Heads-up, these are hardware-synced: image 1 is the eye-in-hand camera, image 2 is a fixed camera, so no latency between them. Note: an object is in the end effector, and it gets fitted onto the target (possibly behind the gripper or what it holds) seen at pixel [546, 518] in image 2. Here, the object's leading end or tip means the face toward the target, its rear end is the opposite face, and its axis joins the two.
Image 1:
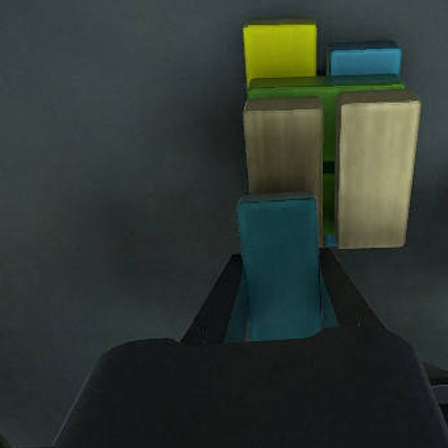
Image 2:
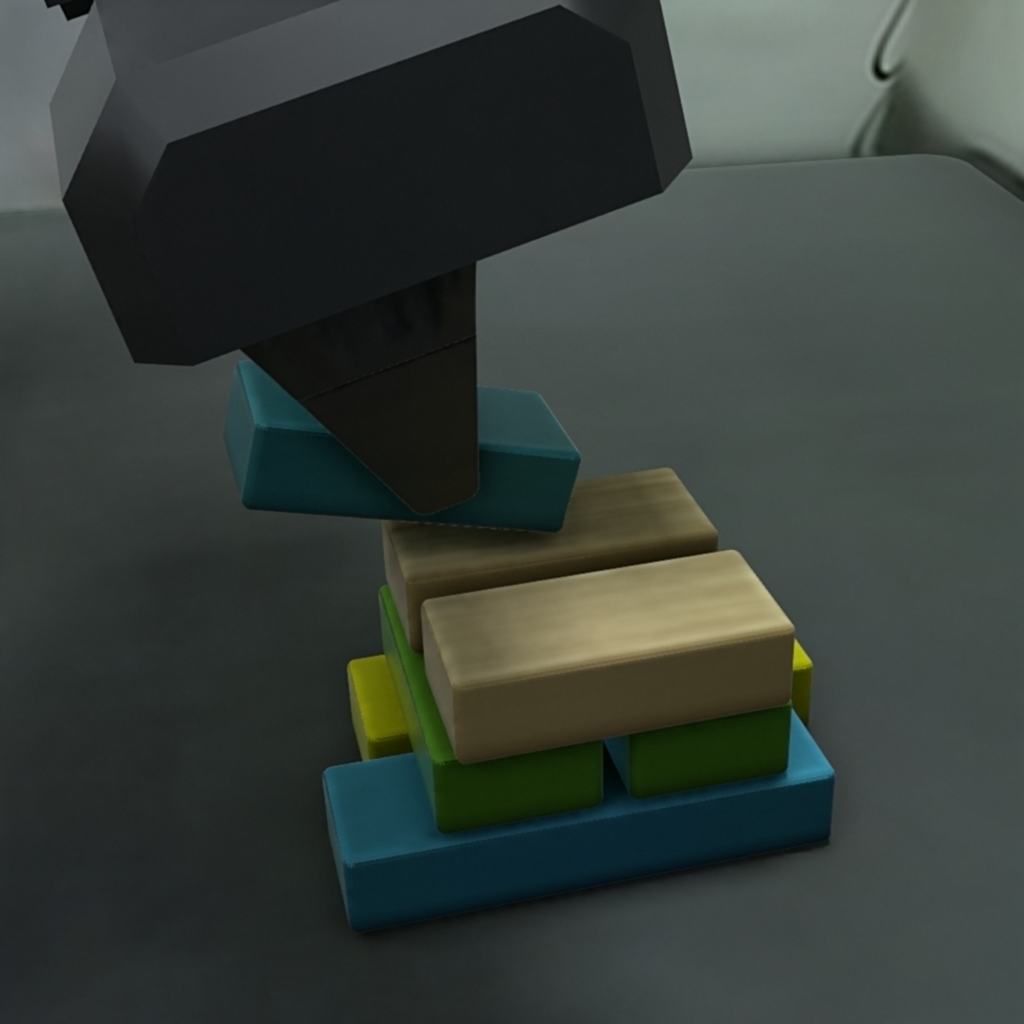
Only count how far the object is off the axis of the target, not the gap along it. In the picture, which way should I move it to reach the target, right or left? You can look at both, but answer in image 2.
right

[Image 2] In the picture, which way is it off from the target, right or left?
left

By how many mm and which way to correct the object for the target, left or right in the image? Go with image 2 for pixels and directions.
26.9 mm right

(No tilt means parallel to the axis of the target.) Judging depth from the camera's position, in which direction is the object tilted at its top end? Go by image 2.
Away from the camera's position

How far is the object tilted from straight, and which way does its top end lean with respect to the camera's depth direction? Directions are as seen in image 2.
2 degrees, top end away from the camera

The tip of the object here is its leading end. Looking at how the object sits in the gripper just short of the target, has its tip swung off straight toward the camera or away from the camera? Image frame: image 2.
Its tip has swung 2° toward the camera.

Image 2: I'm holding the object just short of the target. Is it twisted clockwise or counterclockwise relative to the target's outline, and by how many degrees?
Counterclockwise, 2 degrees.

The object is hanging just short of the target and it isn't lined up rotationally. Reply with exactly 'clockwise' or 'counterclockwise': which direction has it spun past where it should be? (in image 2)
counterclockwise

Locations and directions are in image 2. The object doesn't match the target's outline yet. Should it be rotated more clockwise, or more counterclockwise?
It should be rotated more clockwise.

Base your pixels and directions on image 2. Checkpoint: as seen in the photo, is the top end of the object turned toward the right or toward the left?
right

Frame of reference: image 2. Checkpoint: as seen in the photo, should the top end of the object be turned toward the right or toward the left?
left

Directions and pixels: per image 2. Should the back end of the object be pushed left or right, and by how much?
Left, 15°

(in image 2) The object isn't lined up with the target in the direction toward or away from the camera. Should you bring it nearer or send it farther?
Farther
